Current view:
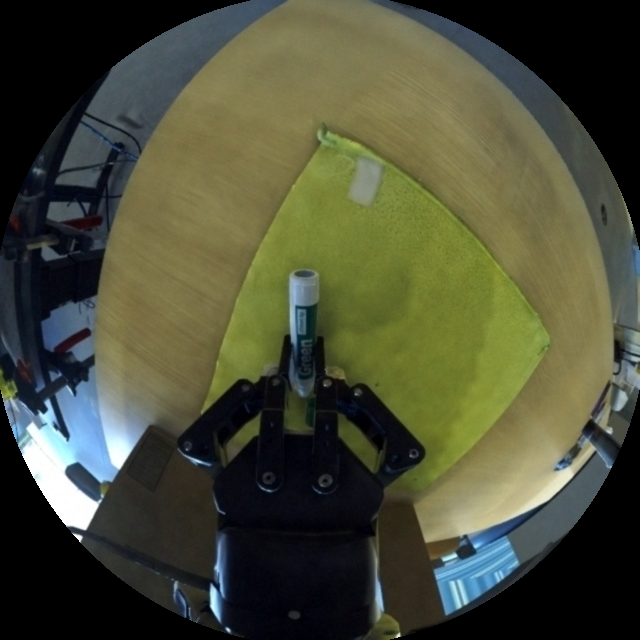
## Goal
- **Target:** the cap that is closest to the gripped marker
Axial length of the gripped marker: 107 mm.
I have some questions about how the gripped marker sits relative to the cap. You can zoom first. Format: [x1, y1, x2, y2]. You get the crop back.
[250, 340, 350, 440]
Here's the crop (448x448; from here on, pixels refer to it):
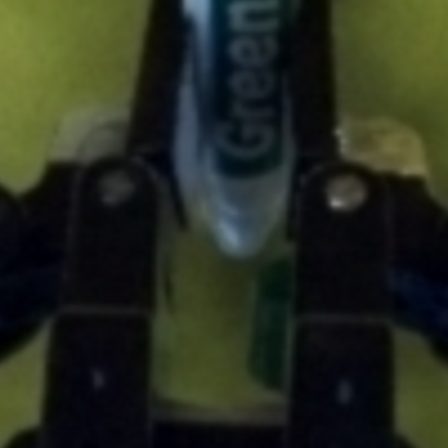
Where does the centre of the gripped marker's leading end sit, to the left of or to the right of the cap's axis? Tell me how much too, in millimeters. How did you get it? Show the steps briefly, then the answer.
Leading end at (241, 241), cap at (293, 281)
Gap along the axis ≈ 8.7 mm
Pushed straight in, it lands at (241, 275)
Its miss has a component of 52.1 px to the left
Scale that way ≈ 5.09 px/mm
Offset = 52.1 / 5.09 = 10.2 mm
Final answer: left, 10.2 mm
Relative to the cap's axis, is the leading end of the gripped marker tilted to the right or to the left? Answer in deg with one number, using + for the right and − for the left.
0
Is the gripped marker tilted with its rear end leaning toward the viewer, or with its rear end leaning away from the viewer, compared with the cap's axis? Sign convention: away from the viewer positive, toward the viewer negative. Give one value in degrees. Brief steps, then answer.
If it were straight, the gripped marker would be seen about 52° from end-on
It's seen about 39° from end-on
Its rear end leans 52 - 39 = 13° toward the viewer, so its leading end points away from the viewer
Final answer: -13
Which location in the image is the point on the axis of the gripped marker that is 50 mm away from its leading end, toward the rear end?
(240, 43)
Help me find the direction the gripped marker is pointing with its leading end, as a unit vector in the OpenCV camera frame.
[-0.04, 0.85, 0.53]
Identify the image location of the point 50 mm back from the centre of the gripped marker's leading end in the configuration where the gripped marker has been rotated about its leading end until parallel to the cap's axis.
(241, 7)
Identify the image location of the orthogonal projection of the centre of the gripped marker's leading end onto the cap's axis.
(294, 247)
